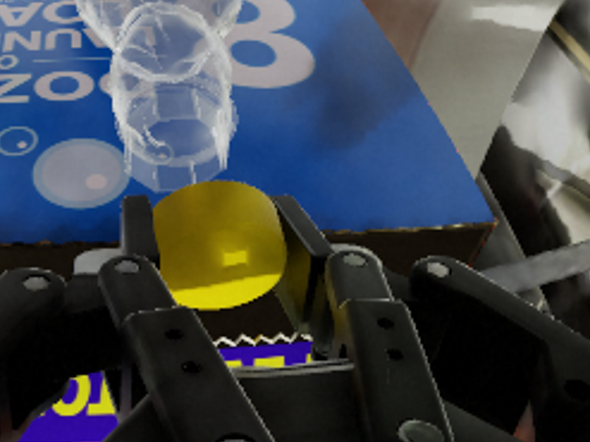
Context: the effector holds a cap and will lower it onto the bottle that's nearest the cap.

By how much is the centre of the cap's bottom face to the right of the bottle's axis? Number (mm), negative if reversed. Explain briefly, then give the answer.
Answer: Leading end at (211,226), bottle at (177,155)
Gap along the axis ≈ 19.9 mm
Pushed straight on, it lands at (202,172)
Its miss has a component of 22.5 px right
Scale that way ≈ 3.57 px/mm
Offset = 22.5 / 3.57 = 6.3 mm
=> 6.3
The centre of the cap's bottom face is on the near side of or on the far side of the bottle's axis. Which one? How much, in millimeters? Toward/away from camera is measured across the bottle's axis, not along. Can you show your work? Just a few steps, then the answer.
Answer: Leading end at (211,226), bottle at (177,155)
Gap along the axis ≈ 19.9 mm
Pushed straight on, it lands at (202,172)
Its miss has a component of 20.6 px to the far side
Scale that way ≈ 2.55 px/mm
Offset = 20.6 / 2.55 = 8.1 mm
=> far side, 8.1 mm
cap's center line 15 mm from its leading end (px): (219,272)
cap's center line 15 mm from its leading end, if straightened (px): (218,272)
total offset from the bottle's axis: 10.2 mm
